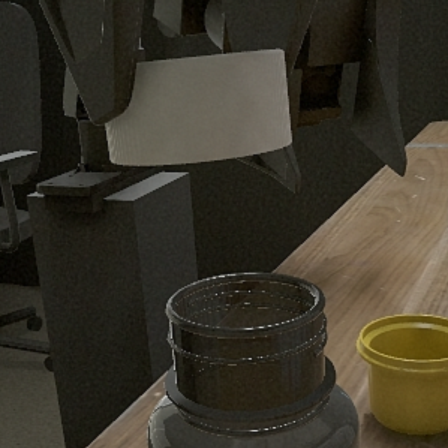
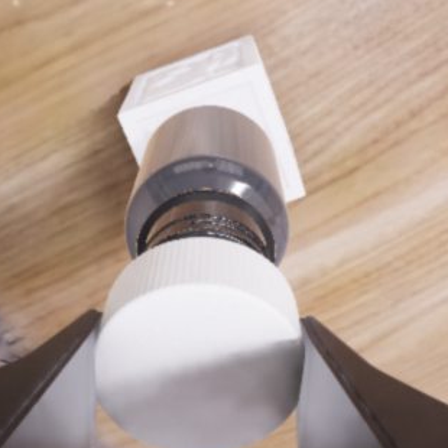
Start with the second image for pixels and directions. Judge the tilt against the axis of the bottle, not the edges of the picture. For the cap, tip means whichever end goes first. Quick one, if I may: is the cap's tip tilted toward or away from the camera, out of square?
Away
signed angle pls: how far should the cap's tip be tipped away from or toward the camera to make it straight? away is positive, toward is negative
-4°
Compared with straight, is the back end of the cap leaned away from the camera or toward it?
Toward the camera
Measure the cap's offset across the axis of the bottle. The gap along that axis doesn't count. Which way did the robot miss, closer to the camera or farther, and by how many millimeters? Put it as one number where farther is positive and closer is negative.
-11.7 mm
